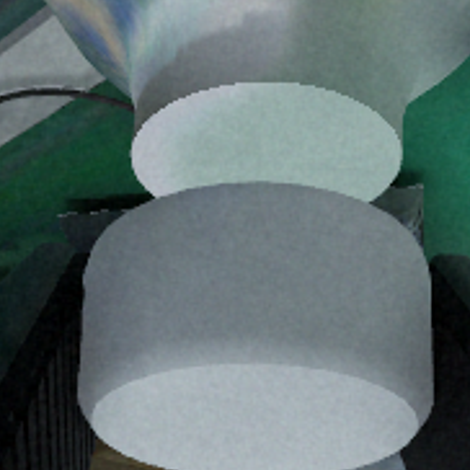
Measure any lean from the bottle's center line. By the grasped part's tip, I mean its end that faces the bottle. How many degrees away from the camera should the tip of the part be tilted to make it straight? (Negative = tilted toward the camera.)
-5°
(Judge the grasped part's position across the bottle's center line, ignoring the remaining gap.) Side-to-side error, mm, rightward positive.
-0.8 mm
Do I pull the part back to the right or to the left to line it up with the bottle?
right
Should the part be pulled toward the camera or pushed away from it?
pushed
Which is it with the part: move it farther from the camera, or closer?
Move it farther from the camera, 2.0 mm.
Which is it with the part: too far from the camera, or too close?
Too close to the camera, 2.0 mm.
